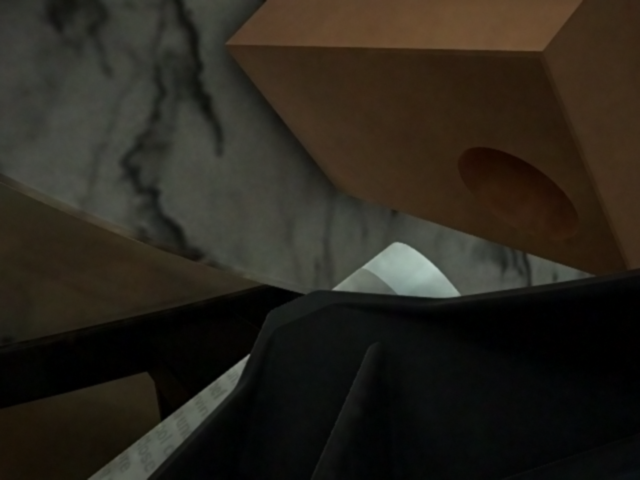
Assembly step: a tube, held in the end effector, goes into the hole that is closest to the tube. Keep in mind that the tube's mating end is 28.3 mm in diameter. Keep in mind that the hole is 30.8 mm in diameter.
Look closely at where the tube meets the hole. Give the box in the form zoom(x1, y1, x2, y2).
zoom(260, 60, 640, 440)
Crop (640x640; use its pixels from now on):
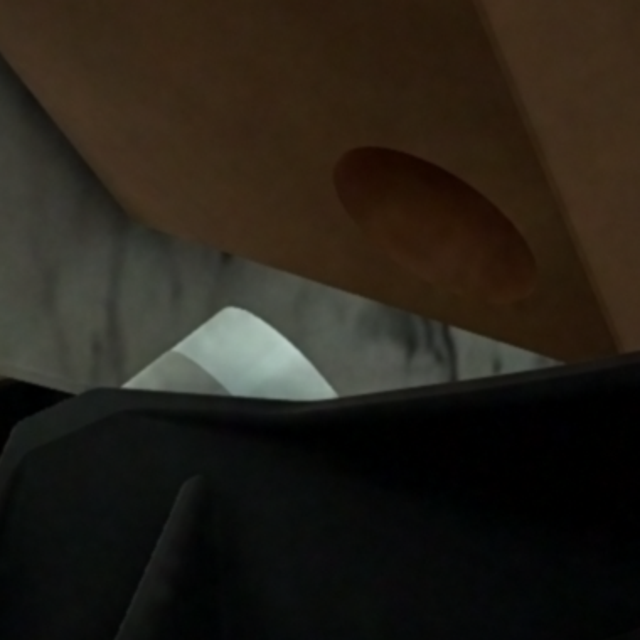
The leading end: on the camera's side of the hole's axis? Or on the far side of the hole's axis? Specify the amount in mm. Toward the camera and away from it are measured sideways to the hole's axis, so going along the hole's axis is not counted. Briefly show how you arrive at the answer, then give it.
Leading end at [294, 399], hole at [429, 227]
Gap along the axis ≈ 32.2 mm
Pushed straight in, it lands at [442, 205]
Its miss has a component of 25.4 px towards the camera
Scale that way ≈ 3.54 px/mm
Offset = 25.4 / 3.54 = 7.2 mm
=> Camera's side, 7.2 mm
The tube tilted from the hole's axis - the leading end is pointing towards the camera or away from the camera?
Away
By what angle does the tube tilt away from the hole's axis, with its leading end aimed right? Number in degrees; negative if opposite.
13
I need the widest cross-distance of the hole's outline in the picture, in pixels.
235 px
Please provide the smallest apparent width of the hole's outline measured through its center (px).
104 px
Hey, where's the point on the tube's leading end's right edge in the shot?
[373, 490]
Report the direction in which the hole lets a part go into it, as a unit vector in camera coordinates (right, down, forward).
[0.62, -0.75, 0.21]
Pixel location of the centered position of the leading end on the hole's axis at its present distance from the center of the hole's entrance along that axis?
[289, 413]
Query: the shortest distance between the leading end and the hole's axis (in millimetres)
7.2 mm
